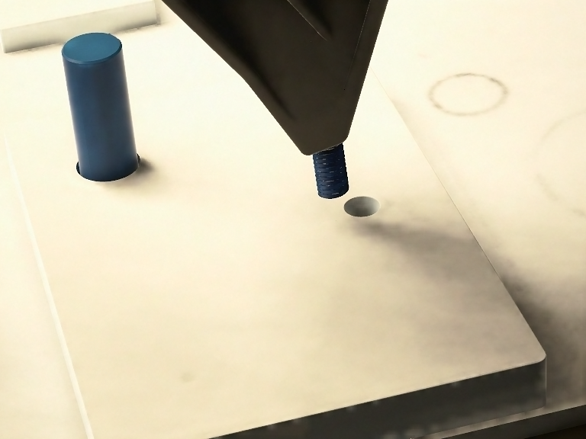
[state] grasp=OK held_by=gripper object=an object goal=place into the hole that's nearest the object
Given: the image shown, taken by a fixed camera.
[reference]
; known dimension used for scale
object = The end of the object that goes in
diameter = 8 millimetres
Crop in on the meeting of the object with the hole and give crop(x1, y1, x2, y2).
crop(270, 120, 440, 290)
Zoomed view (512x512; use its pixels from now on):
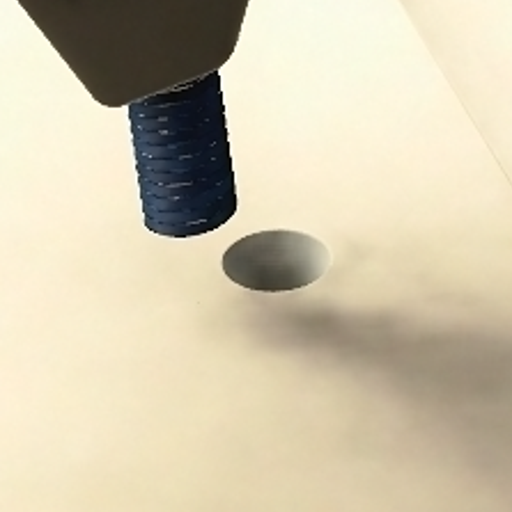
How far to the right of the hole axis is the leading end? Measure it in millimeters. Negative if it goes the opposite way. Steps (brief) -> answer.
Leading end at (190, 212), hole at (276, 259)
Gap along the axis ≈ 8.9 mm
Pushed straight in, it lands at (197, 298)
Its miss has a component of 81.8 px to the left
Scale that way ≈ 11.75 px/mm
Offset = 81.8 / 11.75 = 7.0 mm
Answer: -7.0
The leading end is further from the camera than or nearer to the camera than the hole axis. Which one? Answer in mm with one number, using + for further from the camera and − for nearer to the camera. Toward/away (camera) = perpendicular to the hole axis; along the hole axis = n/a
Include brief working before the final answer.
Leading end at (190, 212), hole at (276, 259)
Gap along the axis ≈ 8.9 mm
Pushed straight in, it lands at (197, 298)
Its miss has a component of 34.2 px nearer to the camera
Scale that way ≈ 6.65 px/mm
Offset = 34.2 / 6.65 = 5.1 mm
Answer: -5.1
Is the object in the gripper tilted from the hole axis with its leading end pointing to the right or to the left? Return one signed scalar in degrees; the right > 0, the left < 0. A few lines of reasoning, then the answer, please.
Leading end at (190, 212)
10 mm back along its center line: (176, 112)
If it were straight, that would be at (183, 113)
The difference has a component of 7.1 px to the left
At about 12.04 px/mm, that's 7.1 / 12.04 = 0.6 mm
Its top leans asin(0.6 / 10) = 3° that way, so its leading end points to the right
Answer: 3
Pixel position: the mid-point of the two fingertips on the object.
(186, 28)
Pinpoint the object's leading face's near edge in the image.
(192, 238)
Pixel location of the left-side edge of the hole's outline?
(222, 262)
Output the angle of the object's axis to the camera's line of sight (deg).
58°
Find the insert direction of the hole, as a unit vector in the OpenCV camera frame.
[0.07, 0.82, 0.57]
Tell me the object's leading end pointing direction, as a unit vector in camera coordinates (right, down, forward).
[0.13, 0.83, 0.54]
